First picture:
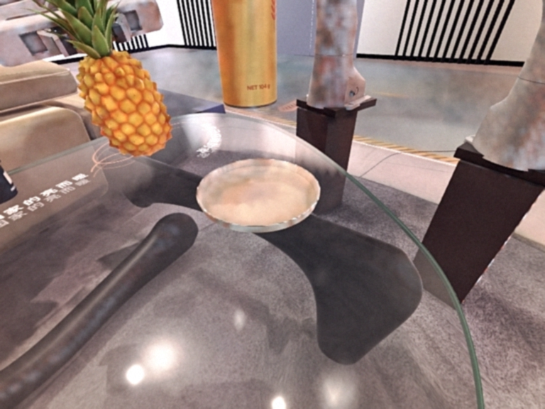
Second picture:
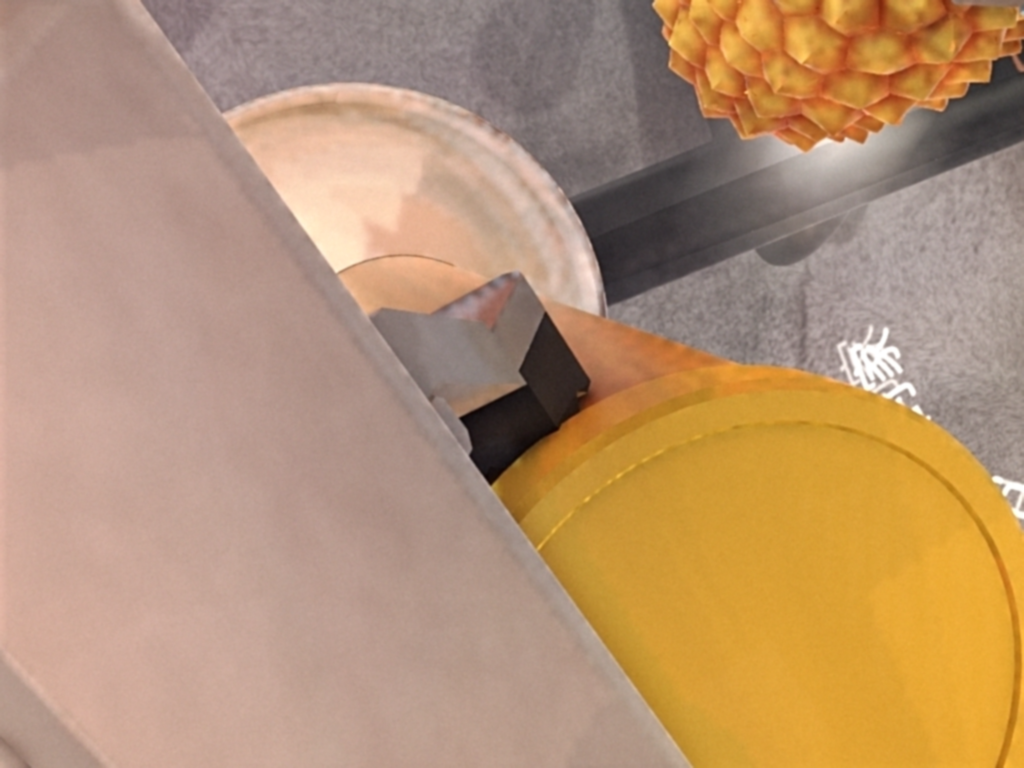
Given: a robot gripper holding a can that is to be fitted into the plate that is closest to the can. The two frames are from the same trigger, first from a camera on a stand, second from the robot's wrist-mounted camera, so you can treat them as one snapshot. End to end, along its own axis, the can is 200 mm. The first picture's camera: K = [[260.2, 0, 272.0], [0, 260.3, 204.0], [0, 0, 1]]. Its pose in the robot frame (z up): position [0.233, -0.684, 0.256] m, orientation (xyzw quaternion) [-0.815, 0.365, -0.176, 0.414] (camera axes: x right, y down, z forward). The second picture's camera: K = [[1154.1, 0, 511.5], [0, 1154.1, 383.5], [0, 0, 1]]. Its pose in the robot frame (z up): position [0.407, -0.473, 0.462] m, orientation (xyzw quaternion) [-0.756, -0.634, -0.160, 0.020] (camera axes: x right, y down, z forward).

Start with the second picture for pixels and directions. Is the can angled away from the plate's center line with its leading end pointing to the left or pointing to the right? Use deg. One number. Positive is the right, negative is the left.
0

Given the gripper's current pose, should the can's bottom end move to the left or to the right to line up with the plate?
right

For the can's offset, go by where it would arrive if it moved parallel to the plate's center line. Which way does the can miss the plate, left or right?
left

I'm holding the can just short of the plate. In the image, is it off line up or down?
up

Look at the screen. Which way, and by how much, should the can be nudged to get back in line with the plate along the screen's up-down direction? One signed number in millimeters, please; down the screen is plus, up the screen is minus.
+11 mm
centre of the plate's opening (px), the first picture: (258, 186)
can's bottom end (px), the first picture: (250, 100)
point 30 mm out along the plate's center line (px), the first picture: (257, 170)
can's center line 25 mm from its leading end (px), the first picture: (248, 79)
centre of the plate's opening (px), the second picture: (360, 348)
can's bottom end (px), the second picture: (401, 383)
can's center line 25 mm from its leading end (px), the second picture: (419, 400)
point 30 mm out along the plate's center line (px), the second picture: (372, 360)
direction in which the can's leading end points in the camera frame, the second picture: [-0.27, -0.17, 0.95]
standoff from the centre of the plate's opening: 138 mm
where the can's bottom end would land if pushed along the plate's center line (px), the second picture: (336, 320)
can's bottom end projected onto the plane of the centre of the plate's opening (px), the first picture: (255, 191)
